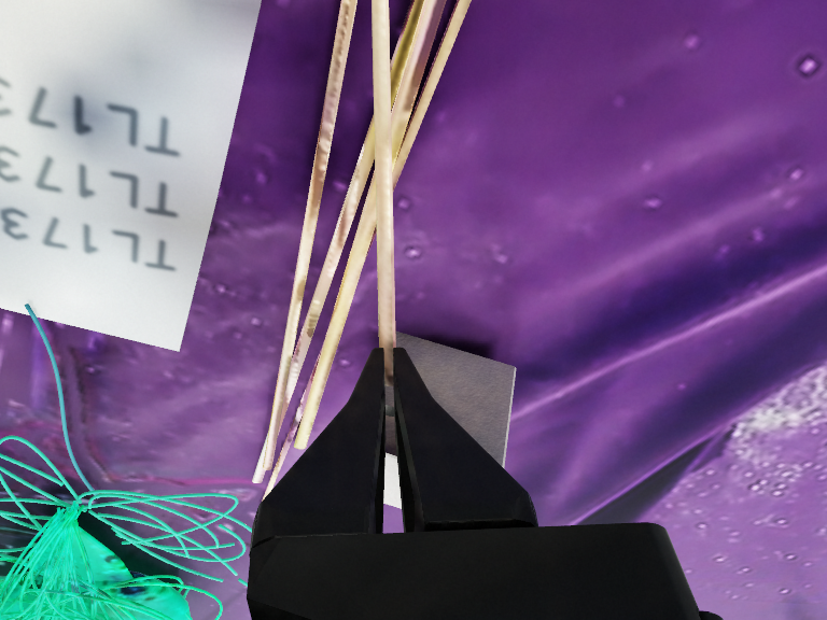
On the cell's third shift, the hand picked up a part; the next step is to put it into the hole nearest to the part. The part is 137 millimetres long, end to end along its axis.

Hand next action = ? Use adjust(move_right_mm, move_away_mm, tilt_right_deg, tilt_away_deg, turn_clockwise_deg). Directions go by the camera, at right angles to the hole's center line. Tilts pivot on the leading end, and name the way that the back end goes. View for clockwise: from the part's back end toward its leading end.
adjust(2.2, 0.1, 11, -2, 0)
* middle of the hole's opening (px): [388, 410]
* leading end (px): [388, 383]
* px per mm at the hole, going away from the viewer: 2.4
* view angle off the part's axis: 48°
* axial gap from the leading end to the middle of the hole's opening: 11.6 mm
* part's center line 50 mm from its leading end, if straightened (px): [423, 243]
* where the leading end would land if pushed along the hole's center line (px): [381, 409]
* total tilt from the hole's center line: 12°
